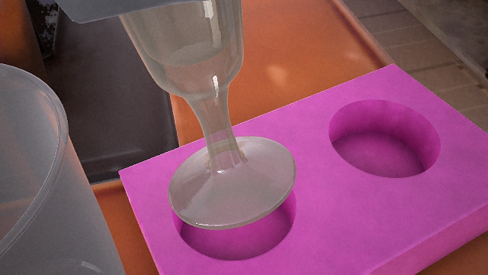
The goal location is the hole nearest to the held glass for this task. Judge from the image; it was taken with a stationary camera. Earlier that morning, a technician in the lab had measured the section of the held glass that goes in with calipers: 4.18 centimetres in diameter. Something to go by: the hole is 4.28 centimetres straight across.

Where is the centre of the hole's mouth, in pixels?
x=234, y=203

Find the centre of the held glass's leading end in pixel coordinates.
x=232, y=180

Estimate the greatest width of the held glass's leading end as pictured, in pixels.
131 px

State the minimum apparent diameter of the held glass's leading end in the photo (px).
84 px

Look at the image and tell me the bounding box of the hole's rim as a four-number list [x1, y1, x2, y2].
[172, 156, 296, 260]

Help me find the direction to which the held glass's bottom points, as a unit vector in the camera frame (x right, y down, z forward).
[0.22, 0.80, 0.56]

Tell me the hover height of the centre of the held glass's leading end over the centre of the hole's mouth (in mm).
13.2 mm

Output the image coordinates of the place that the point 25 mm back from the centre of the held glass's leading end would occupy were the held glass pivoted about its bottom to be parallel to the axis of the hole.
x=228, y=124

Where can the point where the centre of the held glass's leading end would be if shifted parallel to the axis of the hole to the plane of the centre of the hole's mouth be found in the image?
x=233, y=204

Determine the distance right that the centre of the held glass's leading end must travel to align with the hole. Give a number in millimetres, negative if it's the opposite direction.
+0.1

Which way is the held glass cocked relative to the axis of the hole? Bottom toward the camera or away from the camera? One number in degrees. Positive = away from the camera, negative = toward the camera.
-11.6

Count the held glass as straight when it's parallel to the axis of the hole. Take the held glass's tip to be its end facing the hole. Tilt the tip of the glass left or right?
Left

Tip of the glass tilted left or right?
Right
